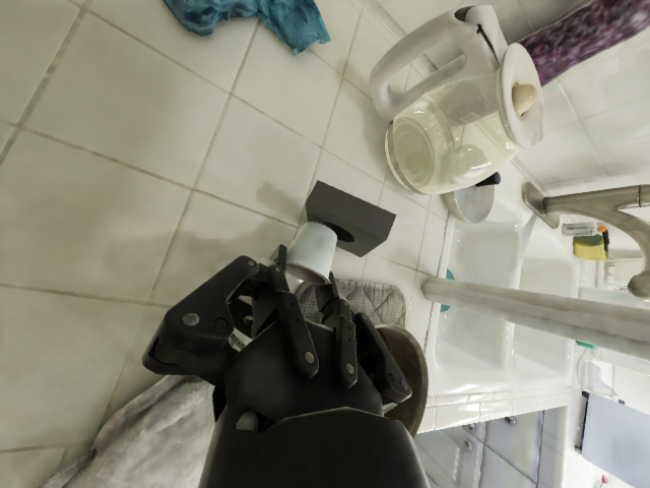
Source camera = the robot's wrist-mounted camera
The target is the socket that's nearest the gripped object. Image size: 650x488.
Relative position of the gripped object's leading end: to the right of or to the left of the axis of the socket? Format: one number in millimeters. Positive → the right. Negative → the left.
-14
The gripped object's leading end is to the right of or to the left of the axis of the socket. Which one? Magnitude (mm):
Left, 14 mm
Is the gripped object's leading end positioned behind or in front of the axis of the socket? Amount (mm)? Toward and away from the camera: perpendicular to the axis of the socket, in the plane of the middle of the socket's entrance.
Can't tell exactly from this view: somewhere between 10 mm in front and 5 mm behind. I'd look again from closer, or from another side.
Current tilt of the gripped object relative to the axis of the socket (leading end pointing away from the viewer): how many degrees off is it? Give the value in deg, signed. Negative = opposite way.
+12
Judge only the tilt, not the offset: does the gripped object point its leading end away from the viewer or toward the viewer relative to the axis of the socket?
Away
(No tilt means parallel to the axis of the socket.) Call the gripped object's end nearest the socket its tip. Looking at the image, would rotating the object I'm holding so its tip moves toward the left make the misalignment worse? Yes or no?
Yes
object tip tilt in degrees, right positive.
-4
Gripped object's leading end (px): [320, 232]
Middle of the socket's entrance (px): [335, 232]
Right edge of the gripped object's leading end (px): [337, 239]
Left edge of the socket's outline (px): [316, 223]
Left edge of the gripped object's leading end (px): [302, 225]
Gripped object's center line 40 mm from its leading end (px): [305, 269]
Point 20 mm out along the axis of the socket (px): [327, 250]
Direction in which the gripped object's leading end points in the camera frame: [0.32, -0.85, 0.42]
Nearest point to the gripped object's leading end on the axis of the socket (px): [332, 238]
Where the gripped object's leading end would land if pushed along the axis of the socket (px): [323, 226]
